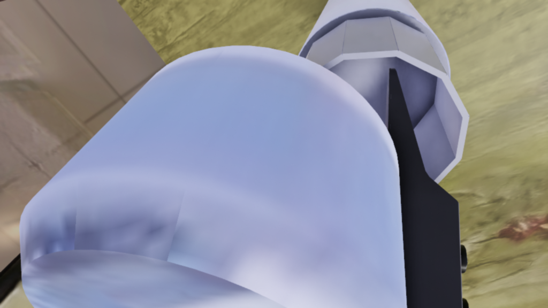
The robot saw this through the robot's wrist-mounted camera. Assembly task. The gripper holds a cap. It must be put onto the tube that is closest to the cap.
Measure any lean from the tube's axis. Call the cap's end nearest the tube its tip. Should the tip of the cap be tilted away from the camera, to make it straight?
Yes
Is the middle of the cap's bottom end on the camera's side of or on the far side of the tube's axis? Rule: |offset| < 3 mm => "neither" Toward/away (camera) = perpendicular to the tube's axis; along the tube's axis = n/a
camera's side
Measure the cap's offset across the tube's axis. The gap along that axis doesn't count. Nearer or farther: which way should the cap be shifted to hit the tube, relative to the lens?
Farther
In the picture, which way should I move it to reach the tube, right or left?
right
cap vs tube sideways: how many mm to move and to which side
22 mm, right
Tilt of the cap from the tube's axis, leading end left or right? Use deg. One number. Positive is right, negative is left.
1
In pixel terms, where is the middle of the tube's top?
(368, 139)
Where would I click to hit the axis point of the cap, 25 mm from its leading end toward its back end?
(217, 280)
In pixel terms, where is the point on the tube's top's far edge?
(351, 205)
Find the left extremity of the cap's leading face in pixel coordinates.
(142, 144)
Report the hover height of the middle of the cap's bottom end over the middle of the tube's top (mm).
24 mm
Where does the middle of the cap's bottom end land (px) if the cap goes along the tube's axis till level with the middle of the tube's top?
(282, 110)
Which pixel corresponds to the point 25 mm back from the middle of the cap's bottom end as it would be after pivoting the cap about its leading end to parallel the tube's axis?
(219, 269)
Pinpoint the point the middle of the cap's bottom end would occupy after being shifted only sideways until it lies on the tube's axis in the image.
(370, 203)
